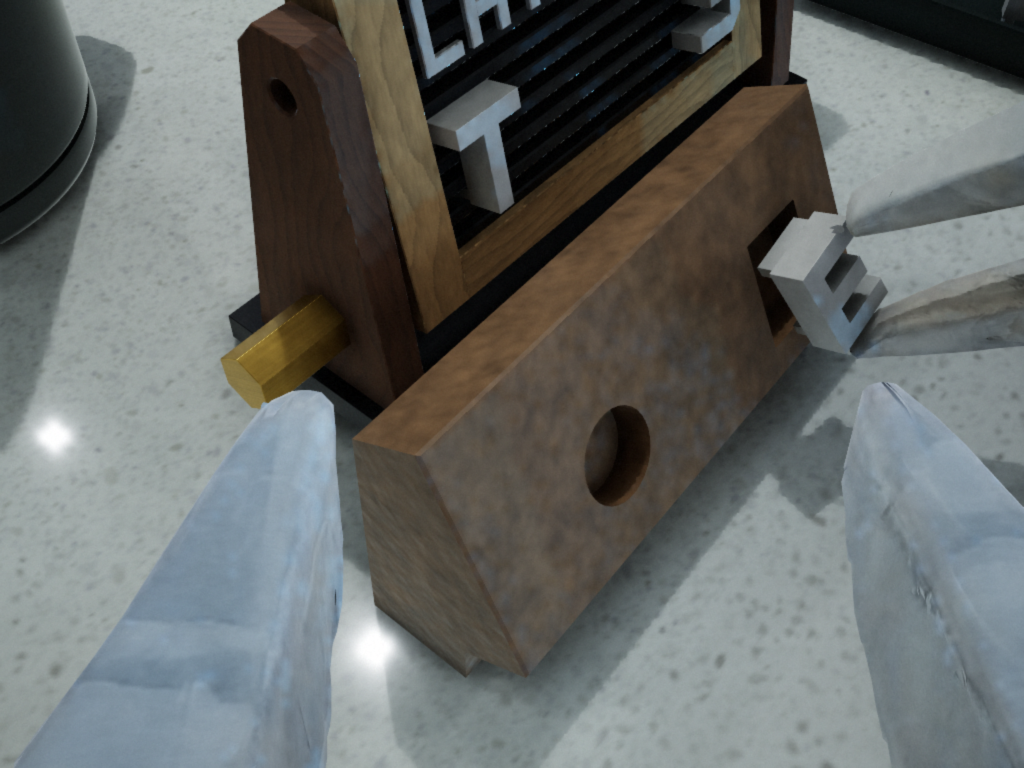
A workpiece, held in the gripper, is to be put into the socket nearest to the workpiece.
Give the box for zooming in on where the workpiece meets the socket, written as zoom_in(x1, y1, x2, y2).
zoom_in(600, 80, 920, 400)
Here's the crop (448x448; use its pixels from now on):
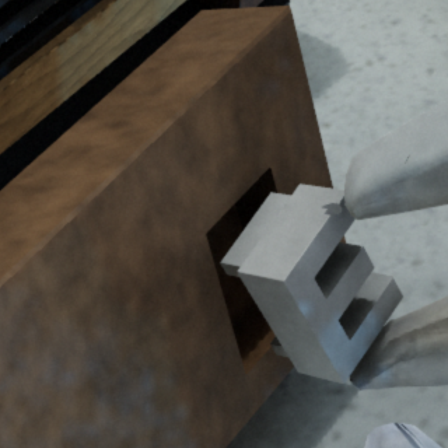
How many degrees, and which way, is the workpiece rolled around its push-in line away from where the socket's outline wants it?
17° counterclockwise.
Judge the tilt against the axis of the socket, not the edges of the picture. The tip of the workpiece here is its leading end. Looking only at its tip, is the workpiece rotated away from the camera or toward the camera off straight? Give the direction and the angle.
Away from the camera, 7°
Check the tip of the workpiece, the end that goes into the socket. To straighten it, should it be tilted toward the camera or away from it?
Toward the camera
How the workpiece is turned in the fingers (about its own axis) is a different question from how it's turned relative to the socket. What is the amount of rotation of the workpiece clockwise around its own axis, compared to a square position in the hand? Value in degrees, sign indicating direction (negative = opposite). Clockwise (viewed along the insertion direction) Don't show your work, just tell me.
-9
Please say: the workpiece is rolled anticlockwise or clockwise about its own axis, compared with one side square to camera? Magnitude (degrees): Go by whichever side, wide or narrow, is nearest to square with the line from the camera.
34° clockwise
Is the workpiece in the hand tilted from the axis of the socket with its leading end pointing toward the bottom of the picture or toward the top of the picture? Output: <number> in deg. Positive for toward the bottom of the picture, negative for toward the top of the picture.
-6
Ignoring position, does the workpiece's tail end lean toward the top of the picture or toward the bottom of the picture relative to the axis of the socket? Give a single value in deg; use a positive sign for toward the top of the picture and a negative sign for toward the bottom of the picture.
-6
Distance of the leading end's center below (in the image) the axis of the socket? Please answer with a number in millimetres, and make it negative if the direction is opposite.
0.4
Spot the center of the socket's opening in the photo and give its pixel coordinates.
(258, 271)
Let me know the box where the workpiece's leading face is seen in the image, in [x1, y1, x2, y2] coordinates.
[218, 191, 324, 355]
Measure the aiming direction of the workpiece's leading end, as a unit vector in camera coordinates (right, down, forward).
[-0.61, -0.23, 0.76]
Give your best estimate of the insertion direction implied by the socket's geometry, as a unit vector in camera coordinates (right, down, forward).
[-0.71, -0.13, 0.69]
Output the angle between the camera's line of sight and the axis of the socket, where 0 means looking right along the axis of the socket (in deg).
58
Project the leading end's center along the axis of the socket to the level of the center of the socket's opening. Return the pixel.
(256, 273)
